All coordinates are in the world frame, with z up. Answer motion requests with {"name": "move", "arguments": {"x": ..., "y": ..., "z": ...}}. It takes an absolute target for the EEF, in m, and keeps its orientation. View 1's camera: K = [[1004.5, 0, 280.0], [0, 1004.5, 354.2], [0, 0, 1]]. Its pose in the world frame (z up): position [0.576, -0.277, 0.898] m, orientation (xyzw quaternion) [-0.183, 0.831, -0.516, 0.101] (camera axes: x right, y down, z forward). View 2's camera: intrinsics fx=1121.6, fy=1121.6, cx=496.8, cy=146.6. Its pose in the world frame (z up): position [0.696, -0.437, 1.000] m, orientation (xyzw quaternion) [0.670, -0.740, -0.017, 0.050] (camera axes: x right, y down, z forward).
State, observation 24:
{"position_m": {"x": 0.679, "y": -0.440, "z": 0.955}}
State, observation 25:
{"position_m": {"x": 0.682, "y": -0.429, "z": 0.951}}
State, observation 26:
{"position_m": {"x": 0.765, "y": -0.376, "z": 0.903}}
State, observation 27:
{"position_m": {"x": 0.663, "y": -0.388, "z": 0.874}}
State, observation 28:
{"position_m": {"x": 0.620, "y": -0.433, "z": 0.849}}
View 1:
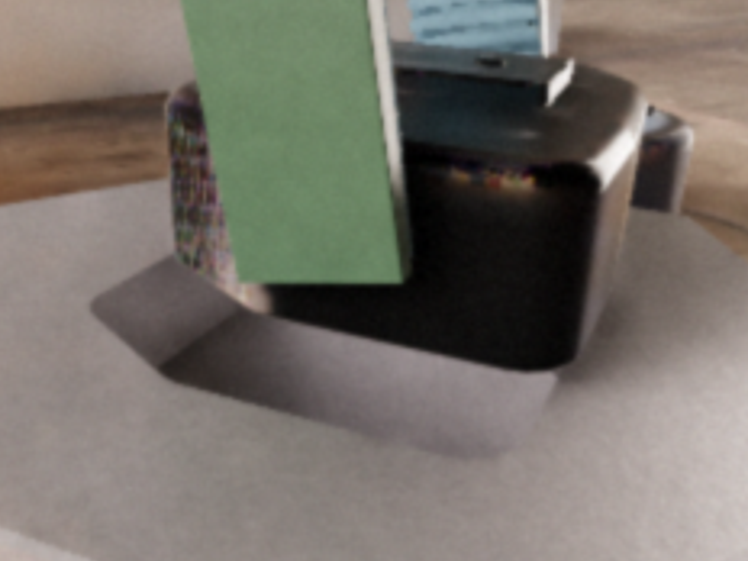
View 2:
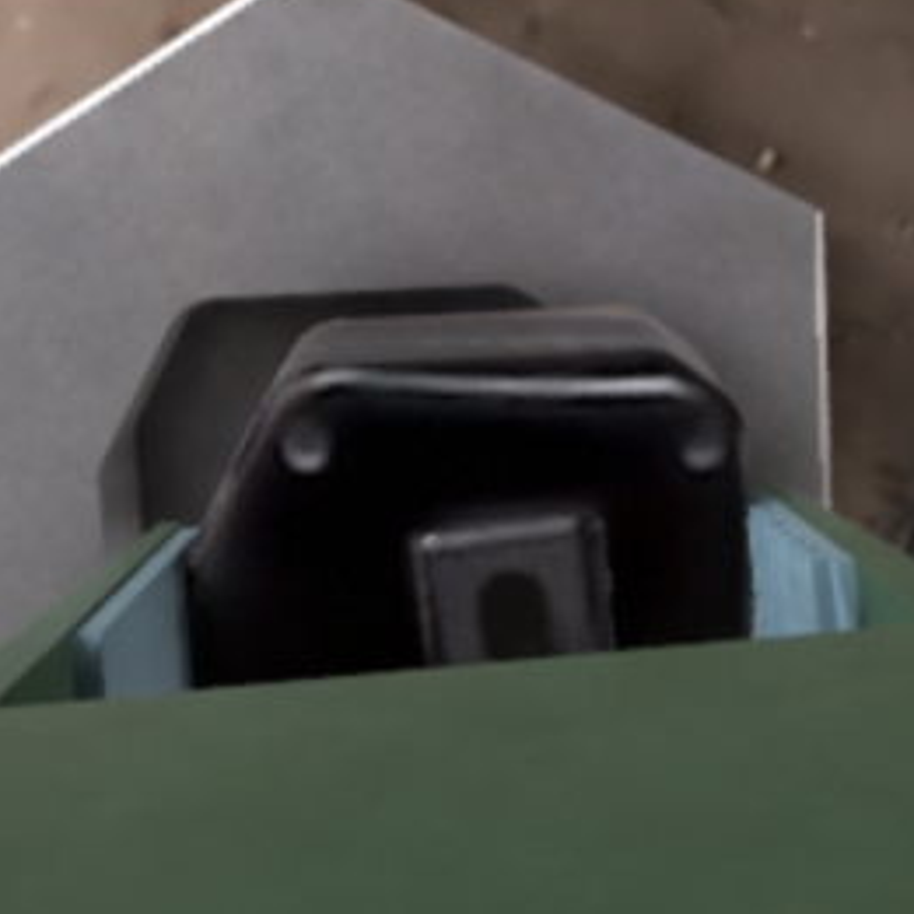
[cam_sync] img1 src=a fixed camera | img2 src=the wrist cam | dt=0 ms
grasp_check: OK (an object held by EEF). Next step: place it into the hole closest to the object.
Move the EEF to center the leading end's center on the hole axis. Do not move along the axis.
{"name": "move", "arguments": {"x": 0.624, "y": -0.415, "z": 0.849}}

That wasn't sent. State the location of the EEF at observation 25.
{"x": 0.682, "y": -0.429, "z": 0.951}
